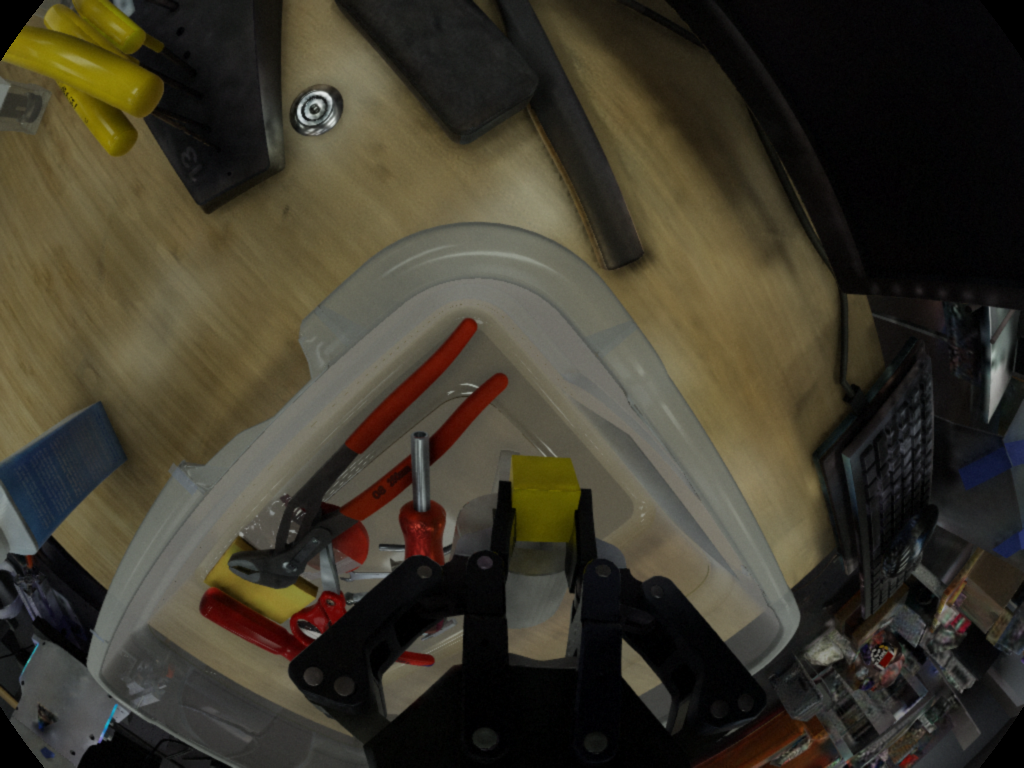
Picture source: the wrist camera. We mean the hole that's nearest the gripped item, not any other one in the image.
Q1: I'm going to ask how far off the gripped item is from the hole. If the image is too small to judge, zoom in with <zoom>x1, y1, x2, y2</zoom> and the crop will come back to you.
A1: <zoom>440, 480, 610, 650</zoom>
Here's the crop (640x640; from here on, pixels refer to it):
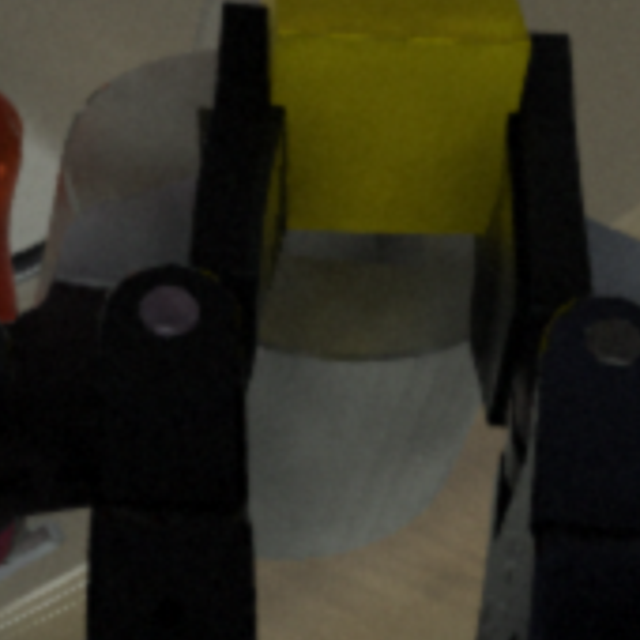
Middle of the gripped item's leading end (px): (365, 160)
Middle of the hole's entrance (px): (307, 185)
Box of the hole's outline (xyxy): [197, 106, 427, 268]
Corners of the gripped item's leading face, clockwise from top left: (251, 88), (461, 97), (492, 236), (256, 229)
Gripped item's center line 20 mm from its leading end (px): (388, 11)
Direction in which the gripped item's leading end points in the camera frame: [-0.09, 0.94, 0.33]
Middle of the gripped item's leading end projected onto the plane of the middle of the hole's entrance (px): (339, 243)
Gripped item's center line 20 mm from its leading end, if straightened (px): (411, 12)

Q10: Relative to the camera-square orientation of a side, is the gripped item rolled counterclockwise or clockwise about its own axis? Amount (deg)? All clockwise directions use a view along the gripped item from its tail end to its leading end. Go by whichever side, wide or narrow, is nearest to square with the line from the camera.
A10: Counterclockwise, 9.9°

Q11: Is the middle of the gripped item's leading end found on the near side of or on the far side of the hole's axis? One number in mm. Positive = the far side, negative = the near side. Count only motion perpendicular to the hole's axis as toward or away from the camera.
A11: -9

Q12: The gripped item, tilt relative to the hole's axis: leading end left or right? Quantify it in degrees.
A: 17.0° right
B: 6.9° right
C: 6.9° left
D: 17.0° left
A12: B

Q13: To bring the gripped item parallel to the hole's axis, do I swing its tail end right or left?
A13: Right

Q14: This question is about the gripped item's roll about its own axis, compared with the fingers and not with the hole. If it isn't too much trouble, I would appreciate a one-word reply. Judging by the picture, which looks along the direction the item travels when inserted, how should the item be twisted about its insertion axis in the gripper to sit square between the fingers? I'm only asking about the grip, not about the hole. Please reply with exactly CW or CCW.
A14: CW

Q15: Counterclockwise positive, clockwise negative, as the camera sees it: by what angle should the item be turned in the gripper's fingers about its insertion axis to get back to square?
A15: -4.9°

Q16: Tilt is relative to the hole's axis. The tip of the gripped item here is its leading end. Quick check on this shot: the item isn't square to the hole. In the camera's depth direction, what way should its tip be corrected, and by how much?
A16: Toward the camera, 2.4°

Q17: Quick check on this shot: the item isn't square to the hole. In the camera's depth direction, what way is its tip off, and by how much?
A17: Away from the camera, 2.4°
